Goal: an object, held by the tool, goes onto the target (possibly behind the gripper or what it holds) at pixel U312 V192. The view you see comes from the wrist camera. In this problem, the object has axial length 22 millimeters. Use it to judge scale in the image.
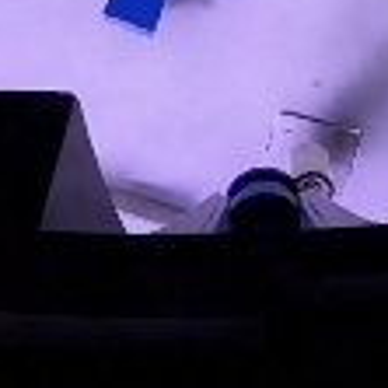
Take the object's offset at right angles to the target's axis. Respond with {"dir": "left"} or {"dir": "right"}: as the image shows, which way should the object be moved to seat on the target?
{"dir": "right"}

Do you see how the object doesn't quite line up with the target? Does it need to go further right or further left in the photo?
It needs to go further right.

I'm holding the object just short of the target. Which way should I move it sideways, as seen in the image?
Right.

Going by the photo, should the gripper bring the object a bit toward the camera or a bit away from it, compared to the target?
A bit away from the camera, 1.7 mm.

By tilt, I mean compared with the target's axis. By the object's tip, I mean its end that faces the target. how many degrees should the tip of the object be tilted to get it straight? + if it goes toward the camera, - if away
+8°

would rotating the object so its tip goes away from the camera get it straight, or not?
no

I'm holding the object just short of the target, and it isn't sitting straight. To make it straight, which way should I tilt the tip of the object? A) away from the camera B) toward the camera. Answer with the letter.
B
